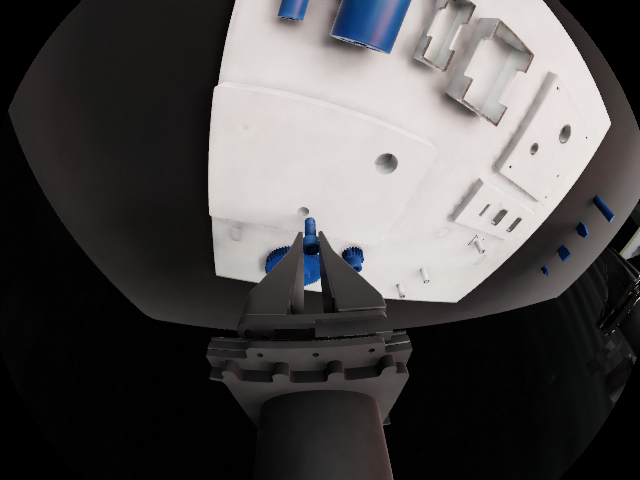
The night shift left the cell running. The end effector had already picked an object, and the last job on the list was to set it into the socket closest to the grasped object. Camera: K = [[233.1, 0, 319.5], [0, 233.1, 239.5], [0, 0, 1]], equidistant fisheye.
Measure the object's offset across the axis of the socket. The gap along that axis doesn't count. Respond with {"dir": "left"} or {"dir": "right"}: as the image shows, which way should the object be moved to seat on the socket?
{"dir": "left"}
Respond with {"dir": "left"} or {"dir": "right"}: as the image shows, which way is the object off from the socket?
{"dir": "right"}
